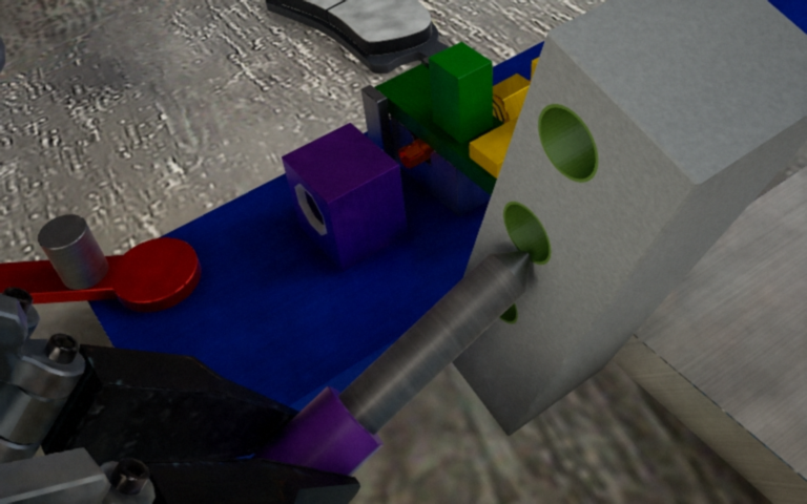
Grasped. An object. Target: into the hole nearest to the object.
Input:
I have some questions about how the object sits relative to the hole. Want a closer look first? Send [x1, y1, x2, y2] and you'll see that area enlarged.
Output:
[300, 130, 560, 390]
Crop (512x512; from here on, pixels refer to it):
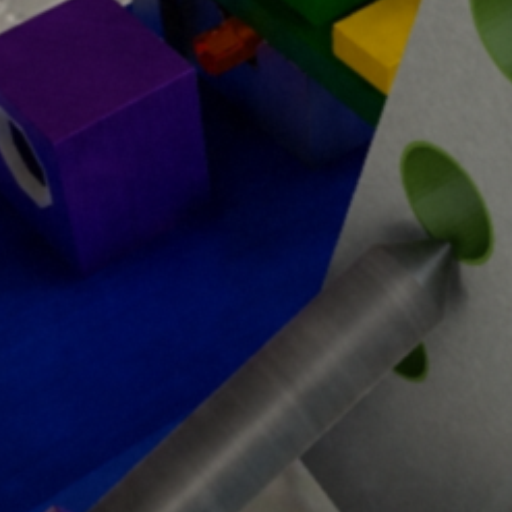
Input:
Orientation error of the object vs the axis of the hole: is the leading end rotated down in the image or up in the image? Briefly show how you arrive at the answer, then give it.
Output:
Leading end at (447, 243)
30 mm back along its center line: (258, 422)
If it were straight, that would be at (238, 374)
The difference has a component of 53.9 px down in the image
At about 9.01 px/mm, that's 53.9 / 9.01 = 6.0 mm
Its back end leans asin(6.0 / 30) = 12° that way, so its leading end points up in the image
Final answer: up
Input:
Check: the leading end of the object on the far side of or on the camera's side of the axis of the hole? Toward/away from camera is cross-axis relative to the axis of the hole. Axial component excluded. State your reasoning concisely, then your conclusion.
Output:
Leading end at (447, 243), hole at (445, 203)
Gap along the axis ≈ 0.4 mm
Pushed straight in, it lands at (450, 242)
Its miss has a component of 17.0 px away from the camera
Scale that way ≈ 4.12 px/mm
Offset = 17.0 / 4.12 = 4.1 mm
Final answer: far side
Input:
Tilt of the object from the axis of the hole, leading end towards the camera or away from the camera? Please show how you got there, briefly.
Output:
If it were straight, the object would be seen about 63° from end-on
It's seen about 80° from end-on
Its back end leans 80 - 63 = 17° away from the camera, so its leading end points towards the camera
Final answer: towards
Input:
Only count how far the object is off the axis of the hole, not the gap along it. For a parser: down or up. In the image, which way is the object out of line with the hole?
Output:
down
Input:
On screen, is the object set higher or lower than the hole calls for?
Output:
lower
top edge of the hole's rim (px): (411, 149)
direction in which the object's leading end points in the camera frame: [0.73, -0.68, 0.06]
